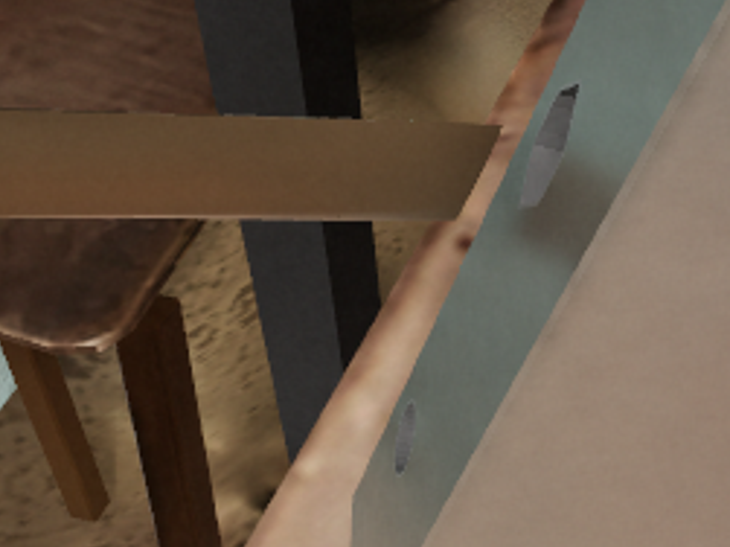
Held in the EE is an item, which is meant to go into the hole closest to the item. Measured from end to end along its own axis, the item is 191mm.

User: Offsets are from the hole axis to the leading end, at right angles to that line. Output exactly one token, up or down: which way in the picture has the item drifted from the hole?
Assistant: down
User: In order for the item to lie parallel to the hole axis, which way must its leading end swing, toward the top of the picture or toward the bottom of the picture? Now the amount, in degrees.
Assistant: down, 10°
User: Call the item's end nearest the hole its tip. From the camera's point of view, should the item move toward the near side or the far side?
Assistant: Toward the near side.
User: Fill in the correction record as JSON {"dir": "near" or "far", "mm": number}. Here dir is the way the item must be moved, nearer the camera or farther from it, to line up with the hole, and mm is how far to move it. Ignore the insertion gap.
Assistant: {"dir": "near", "mm": 9.0}
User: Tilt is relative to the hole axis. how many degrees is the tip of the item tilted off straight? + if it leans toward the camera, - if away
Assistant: -19°
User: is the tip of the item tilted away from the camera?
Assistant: yes
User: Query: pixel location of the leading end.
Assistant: (478, 174)
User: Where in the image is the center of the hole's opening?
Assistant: (548, 146)
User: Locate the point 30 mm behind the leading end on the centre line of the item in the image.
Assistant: (174, 167)
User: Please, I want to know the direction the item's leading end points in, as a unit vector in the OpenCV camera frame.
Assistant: [0.75, -0.02, 0.66]
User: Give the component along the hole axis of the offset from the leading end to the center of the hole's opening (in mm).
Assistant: 3.8 mm
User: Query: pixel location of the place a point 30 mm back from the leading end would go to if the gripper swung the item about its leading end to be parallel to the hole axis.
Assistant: (163, 99)
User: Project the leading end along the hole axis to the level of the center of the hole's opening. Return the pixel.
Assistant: (514, 182)
